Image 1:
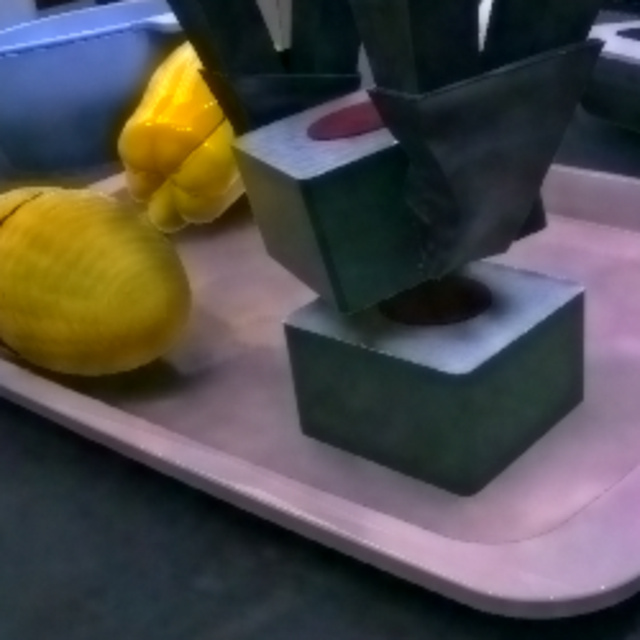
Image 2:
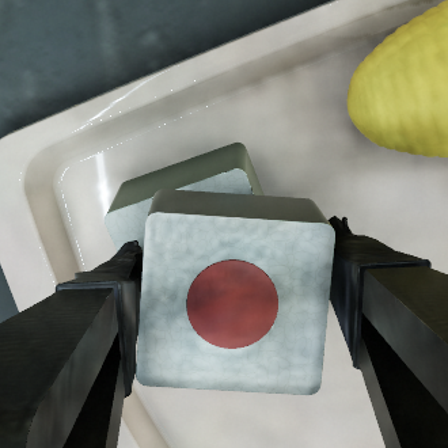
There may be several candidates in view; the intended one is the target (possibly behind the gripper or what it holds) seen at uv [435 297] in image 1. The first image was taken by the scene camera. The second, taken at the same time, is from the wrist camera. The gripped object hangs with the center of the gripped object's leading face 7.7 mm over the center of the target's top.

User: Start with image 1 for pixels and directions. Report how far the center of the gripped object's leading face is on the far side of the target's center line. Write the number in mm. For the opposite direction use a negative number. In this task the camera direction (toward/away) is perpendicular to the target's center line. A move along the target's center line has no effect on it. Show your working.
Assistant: Image 1: leading end at (399, 241), target at (435, 297)
Image 2: leading end at (230, 268), target at (197, 256)
Let g be the gap along the axis, d the offset away from image 1's camera, and s the offset to the right in image 1
s ≈ -4.9 mm
In image 1 it looks 9.6 mm out along the axis: 0.91 g + 0.41 d + 0.01 s = 9.6
In image 2 it looks 7.8 mm across the axis (right is positive): 0.93 d - 0.37 s = 7.8
Solving: g = 7.7 mm, d = 6.4 mm
Answer: +6.4
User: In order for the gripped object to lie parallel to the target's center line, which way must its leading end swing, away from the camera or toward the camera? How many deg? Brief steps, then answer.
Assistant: Leading end at (399, 241)
20 mm back along its center line: (367, 127)
If it were straight, that would be at (388, 123)
The difference has a component of 0.7 px toward the camera
At about 1.54 px/mm, that's 0.7 / 1.54 = 0.5 mm
Its tail end leans asin(0.5 / 20) = 1° that way, so its leading end points away from the camera
Answer: 1° toward
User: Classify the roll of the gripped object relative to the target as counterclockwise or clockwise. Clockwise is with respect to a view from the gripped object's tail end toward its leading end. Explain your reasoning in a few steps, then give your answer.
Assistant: Across its leading end, its midline runs from (301, 284) to (492, 202)
Matched to the target, that would run from (328, 293) to (462, 196)
So it's rolled about 25° clockwise
Answer: Clockwise
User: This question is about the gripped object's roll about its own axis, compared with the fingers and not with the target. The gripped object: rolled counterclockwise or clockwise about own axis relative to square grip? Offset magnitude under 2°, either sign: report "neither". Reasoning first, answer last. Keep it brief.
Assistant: Across its leading end, its midline runs from (301, 284) to (492, 202)
Square in the fingers, that would run from (307, 288) to (484, 200)
So it's rolled about 7° clockwise
Answer: Clockwise
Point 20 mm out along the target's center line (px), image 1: (425, 178)
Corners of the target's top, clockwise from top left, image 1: (274, 317), (414, 241), (591, 281), (462, 373)
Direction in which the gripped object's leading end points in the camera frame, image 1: [0.25, 0.78, 0.57]
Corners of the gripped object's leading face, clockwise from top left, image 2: (154, 187), (317, 198), (303, 346), (144, 337)
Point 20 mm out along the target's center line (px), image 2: (191, 300)
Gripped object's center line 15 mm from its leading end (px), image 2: (233, 293)
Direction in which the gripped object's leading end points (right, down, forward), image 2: [-0.03, -0.11, 0.99]
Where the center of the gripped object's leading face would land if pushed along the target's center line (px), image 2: (230, 253)
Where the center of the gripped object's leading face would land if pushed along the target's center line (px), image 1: (404, 283)
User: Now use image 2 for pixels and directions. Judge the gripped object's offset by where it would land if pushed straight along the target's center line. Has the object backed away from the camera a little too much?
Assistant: No
